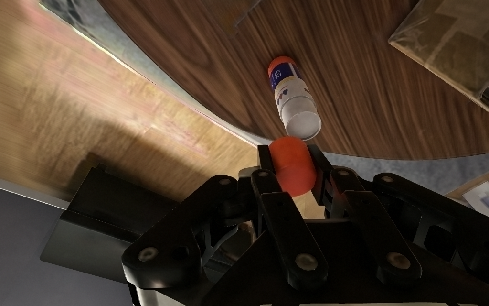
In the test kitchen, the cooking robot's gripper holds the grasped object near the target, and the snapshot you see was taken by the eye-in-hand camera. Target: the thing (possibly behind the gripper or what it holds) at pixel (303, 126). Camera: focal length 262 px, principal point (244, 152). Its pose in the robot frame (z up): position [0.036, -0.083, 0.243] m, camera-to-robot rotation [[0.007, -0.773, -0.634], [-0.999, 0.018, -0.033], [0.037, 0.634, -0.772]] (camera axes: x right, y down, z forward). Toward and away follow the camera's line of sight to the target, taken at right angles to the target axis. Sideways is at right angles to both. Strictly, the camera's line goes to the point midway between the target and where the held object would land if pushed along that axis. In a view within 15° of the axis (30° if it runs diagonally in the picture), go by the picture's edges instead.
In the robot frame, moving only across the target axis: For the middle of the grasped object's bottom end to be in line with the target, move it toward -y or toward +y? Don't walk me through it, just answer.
-y
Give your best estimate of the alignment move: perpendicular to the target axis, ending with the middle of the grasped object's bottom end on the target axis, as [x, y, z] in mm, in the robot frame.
[8.5, -13.3, 0.0]
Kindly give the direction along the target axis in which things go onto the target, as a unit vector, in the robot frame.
[0.00, 0.00, -1.00]
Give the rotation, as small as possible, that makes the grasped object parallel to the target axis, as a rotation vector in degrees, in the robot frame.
[-1, -1, 0]
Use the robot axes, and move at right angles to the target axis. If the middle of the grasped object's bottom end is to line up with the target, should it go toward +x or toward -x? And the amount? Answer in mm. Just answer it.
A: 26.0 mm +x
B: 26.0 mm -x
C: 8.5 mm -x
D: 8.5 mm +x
D
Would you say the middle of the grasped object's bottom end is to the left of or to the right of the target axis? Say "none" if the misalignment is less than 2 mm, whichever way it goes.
Left
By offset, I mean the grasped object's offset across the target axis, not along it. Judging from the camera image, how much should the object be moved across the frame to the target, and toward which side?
15.5 mm toward the right
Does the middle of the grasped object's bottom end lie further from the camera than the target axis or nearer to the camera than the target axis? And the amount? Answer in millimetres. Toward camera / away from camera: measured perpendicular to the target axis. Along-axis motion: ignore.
3.2 mm further
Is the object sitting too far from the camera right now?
Yes
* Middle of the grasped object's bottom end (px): (286, 153)
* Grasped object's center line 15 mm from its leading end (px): (290, 169)
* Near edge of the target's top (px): (299, 112)
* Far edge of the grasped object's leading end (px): (291, 167)
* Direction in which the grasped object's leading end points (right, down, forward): [-0.05, -0.63, 0.78]
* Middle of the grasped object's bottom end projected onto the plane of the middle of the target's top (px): (282, 137)
